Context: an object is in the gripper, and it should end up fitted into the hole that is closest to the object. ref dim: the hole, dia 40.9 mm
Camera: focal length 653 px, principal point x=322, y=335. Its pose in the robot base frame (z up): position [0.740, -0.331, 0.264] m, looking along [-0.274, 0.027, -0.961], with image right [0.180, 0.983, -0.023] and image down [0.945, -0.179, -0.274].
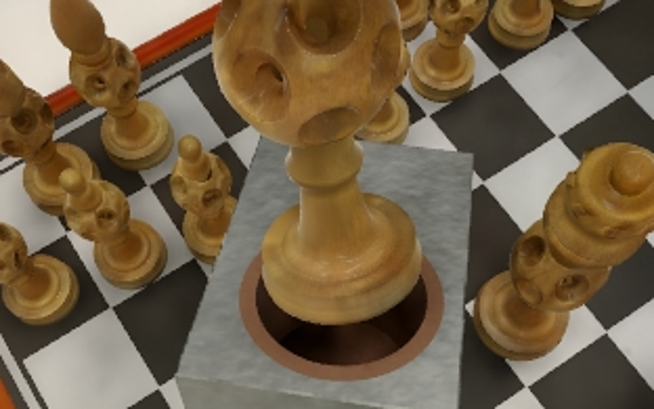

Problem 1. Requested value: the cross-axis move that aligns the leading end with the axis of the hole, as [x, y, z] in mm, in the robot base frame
[-0.2, 0.1, -0.1]

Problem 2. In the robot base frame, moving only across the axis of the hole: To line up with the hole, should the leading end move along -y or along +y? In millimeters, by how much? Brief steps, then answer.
Move right ≈ 0.0 mm, along [0.23, 0.97, -0.01]
Move to the far side ≈ 0.3 mm, along [-0.92, 0.21, -0.34]
y: 0.0 × 0.97 + 0.3 × 0.21 = 0.1 mm
So: 0.1 mm +y

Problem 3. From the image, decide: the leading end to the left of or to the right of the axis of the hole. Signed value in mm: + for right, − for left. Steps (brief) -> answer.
Leading end at x=342, y=268, hole at x=341, y=294
Gap along the axis ≈ 9.5 mm
Pushed straight in, it lands at x=341, y=294
Its miss has a component of 0.1 px left
Scale that way ≈ 4.19 px/mm
Offset = 0.1 / 4.19 = 0.0 mm
So: 0.0

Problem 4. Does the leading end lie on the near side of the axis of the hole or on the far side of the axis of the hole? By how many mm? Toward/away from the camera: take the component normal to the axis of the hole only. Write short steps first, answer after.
Leading end at x=342, y=268, hole at x=341, y=294
Gap along the axis ≈ 9.5 mm
Pushed straight in, it lands at x=341, y=294
Its miss has a component of 0.8 px to the near side
Scale that way ≈ 3.25 px/mm
Offset = 0.8 / 3.25 = 0.2 mm
So: 0.2 mm to the near side

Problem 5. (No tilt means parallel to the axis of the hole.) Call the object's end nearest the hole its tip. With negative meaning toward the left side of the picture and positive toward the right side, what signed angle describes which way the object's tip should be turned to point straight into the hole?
-9°

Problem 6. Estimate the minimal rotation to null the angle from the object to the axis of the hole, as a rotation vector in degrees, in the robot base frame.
[-7, 6, -3]

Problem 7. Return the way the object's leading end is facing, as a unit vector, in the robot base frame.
[0.42, 0.04, -0.91]
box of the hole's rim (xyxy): [255, 232, 427, 365]
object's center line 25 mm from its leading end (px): x=327, y=178
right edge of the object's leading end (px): x=421, y=263
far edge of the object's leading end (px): x=345, y=217
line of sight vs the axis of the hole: 39°
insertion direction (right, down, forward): [-0.01, 0.58, 0.81]
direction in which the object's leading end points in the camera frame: [0.14, 0.64, 0.76]
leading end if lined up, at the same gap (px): x=342, y=267
